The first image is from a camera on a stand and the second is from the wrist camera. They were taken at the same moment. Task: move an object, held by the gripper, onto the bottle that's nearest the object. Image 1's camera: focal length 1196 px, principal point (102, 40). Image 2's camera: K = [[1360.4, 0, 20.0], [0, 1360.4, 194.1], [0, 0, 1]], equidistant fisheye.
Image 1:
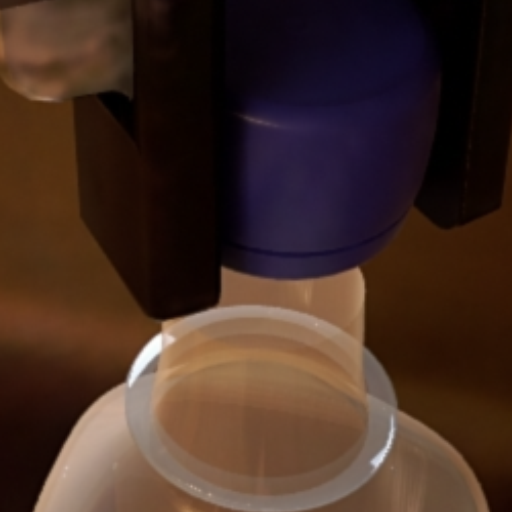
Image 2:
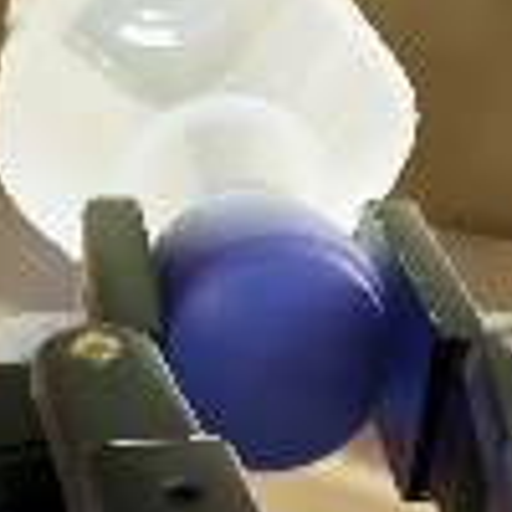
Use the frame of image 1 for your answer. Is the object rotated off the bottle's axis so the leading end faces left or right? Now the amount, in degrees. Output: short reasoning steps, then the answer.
Leading end at (273, 183)
20 mm back along its center line: (293, 38)
If it were straight, that would be at (280, 21)
The difference has a component of 13.5 px right
At about 10.05 px/mm, that's 13.5 / 10.05 = 1.3 mm
Its rear end leans asin(1.3 / 20) = 4° that way, so its leading end points left
=> Left, 4°
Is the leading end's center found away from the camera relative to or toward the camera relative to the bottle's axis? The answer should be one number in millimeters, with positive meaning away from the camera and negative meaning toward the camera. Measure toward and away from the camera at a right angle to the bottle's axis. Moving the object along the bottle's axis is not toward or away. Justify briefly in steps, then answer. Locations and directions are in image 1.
Image 1: leading end at (273, 183), bottle at (263, 280)
Image 2: leading end at (246, 301), bottle at (237, 258)
Let g be the gap along the axis, d the offset away from image 1's camera, and s the offset to the right in image 1
s ≈ 0.7 mm
In image 1 it looks 10.5 mm out along the axis: 0.77 g + 0.64 d = 10.5
In image 2 it looks -0.3 mm across the axis (right is positive): -0.75 d - 0.67 s = -0.3
Solving: g = 13.8 mm, d = -0.2 mm
=> -0.2
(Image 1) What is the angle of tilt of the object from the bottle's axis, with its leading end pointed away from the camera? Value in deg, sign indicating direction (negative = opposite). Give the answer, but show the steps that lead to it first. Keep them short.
Leading end at (273, 183)
20 mm back along its center line: (293, 38)
If it were straight, that would be at (280, 21)
The difference has a component of 14.1 px toward the camera
At about 4.65 px/mm, that's 14.1 / 4.65 = 3.0 mm
Its rear end leans asin(3.0 / 20) = 9° that way, so its leading end points away from the camera
=> +9
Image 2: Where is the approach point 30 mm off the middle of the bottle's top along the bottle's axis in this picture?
(265, 370)
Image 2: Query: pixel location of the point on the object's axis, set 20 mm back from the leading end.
(272, 356)
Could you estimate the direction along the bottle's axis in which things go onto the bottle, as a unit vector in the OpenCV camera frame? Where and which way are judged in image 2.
[0.04, -0.39, 0.92]
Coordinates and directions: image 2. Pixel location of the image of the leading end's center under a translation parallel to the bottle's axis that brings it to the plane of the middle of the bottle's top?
(234, 254)
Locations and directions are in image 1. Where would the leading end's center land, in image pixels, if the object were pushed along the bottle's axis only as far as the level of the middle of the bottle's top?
(269, 282)
